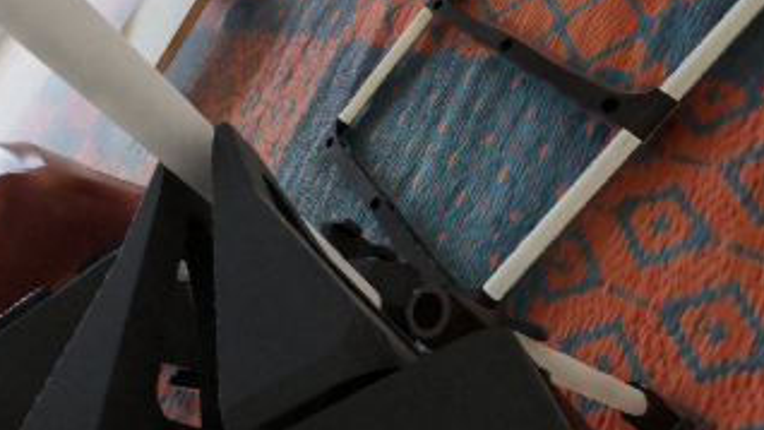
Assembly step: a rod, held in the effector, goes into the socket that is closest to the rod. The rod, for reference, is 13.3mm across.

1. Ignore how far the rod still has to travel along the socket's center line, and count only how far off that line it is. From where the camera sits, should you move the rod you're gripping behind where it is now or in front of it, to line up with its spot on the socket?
In front
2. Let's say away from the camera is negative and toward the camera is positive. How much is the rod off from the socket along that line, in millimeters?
-6.3 mm
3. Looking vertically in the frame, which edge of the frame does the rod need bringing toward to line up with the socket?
The top edge
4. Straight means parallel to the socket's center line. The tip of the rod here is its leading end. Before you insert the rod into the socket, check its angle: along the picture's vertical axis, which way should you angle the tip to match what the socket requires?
Up
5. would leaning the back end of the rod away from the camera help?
yes
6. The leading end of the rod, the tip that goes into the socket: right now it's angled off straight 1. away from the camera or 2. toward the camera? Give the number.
1
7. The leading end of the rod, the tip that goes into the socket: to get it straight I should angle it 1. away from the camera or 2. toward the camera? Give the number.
2
